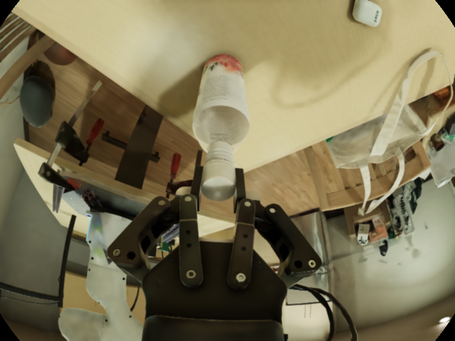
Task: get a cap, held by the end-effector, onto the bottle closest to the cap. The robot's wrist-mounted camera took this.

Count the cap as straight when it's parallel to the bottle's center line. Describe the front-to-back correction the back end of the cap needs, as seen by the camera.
Leaning away from the camera
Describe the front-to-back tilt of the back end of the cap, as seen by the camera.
Leaning toward the camera
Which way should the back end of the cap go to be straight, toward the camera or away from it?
Away from the camera, by 18°.
